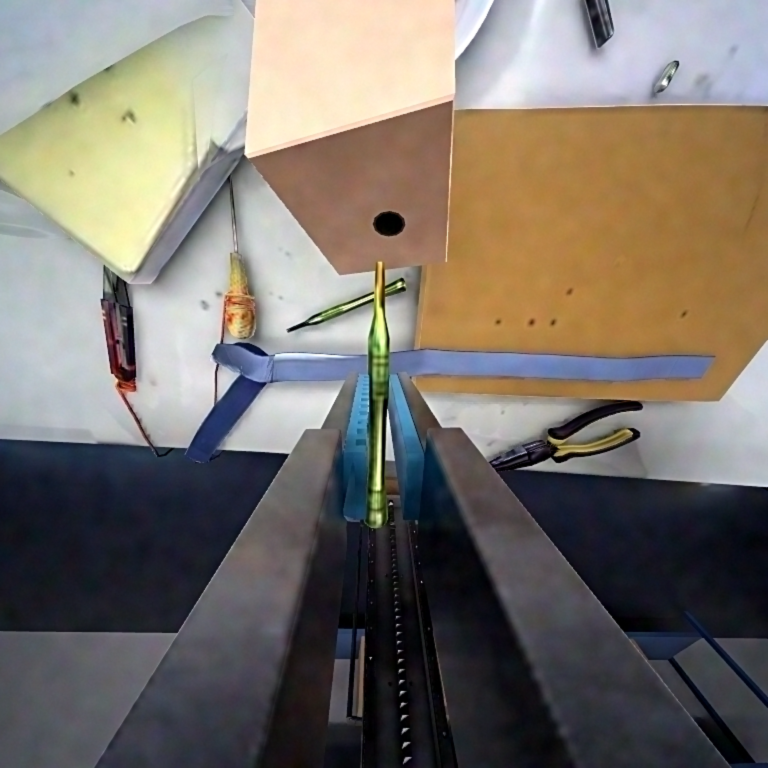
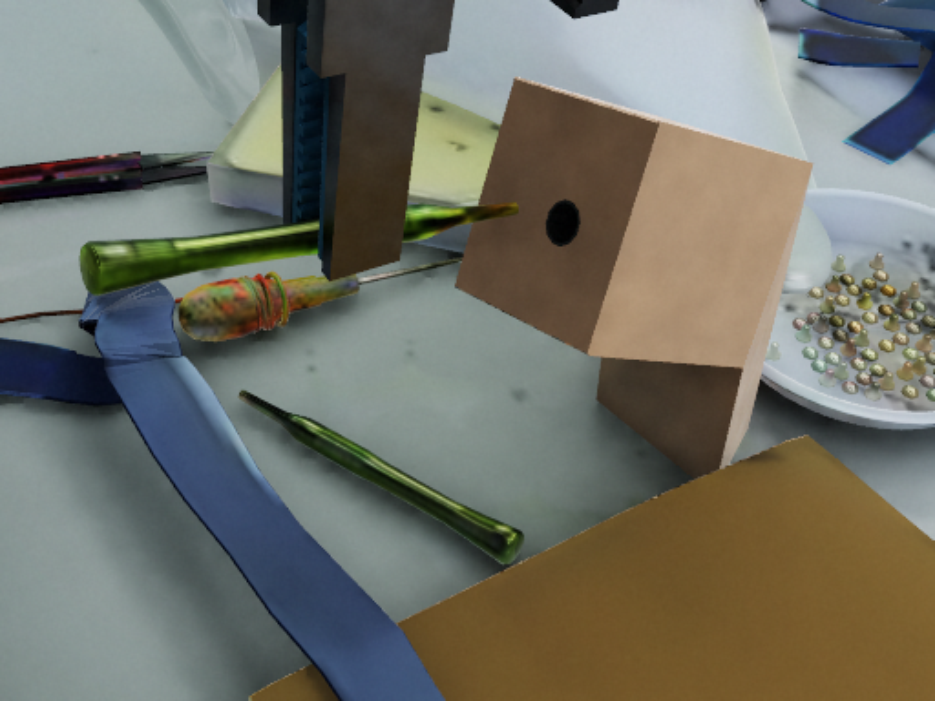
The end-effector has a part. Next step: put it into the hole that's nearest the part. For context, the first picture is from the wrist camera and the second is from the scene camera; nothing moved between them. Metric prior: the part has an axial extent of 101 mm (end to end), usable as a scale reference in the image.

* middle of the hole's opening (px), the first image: x=389, y=224
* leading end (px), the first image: x=380, y=263
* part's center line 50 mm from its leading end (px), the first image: x=377, y=404
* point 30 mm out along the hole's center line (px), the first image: x=387, y=309
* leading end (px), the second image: x=514, y=208
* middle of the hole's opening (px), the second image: x=562, y=223
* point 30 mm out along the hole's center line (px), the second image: x=470, y=206
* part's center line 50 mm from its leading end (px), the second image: x=324, y=235
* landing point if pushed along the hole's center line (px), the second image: x=556, y=216
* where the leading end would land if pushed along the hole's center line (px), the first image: x=381, y=223
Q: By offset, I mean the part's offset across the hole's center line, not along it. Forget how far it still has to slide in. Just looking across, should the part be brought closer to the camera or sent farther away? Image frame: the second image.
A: closer
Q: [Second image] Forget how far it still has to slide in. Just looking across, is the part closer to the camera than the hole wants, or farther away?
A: farther away
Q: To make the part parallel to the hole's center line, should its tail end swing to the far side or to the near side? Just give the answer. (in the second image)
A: near side
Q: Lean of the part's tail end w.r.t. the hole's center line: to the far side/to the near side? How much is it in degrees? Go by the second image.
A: far side, 7°
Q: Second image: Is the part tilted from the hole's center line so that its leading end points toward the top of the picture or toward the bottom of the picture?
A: up
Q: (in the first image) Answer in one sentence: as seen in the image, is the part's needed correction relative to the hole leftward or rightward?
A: Its needed correction is rightward.
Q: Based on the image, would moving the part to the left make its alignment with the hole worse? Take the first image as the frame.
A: Yes
